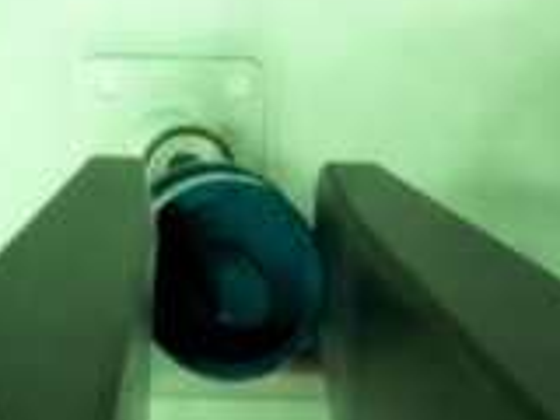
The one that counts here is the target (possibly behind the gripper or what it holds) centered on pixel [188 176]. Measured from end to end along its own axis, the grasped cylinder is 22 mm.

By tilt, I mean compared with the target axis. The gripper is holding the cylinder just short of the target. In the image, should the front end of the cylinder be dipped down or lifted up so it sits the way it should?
up
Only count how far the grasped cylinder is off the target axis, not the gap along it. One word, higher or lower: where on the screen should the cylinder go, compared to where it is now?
higher
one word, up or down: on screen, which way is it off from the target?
down
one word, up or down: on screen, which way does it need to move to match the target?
up
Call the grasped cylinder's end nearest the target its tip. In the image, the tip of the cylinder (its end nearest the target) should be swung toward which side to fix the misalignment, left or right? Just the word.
left
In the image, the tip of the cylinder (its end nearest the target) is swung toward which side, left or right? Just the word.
right
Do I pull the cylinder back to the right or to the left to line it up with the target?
left
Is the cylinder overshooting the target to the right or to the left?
right
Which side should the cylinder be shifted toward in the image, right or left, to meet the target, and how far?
Left, 1.2 mm
